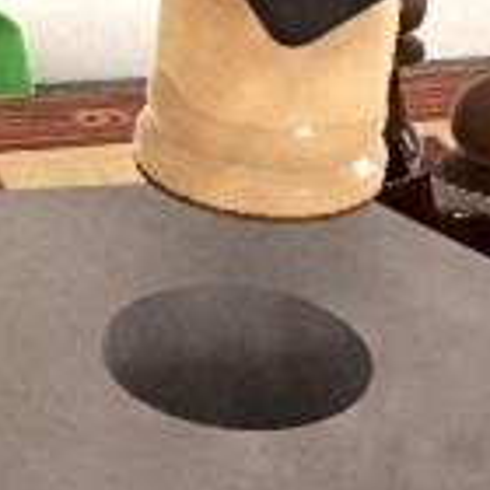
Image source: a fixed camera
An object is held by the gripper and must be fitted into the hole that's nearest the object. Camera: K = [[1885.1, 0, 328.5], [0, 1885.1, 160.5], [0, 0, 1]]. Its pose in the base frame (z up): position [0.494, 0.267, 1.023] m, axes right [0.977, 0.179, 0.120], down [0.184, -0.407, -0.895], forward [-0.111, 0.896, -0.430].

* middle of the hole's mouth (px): [238, 352]
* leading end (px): [258, 167]
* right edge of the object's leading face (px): [382, 182]
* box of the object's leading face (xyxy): [133, 116, 381, 223]
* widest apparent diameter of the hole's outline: 273 px
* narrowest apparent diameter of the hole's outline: 144 px
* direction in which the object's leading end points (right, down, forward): [-0.13, 0.91, 0.40]
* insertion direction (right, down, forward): [-0.12, 0.89, 0.43]
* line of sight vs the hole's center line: 58 degrees
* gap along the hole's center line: 8.7 mm
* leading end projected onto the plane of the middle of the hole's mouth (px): [246, 272]
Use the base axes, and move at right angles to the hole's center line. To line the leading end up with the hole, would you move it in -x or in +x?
+x
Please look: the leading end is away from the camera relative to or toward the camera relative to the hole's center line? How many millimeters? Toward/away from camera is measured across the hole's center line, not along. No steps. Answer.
away, 11.2 mm
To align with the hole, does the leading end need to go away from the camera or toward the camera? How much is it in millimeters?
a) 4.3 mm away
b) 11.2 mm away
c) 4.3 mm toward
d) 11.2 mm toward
d
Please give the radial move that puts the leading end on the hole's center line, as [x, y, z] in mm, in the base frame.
[1.9, -11.1, 0.0]
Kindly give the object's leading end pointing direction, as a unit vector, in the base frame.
[-0.01, -0.03, -1.00]
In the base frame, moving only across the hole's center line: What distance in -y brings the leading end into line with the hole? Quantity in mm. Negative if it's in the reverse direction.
11.1
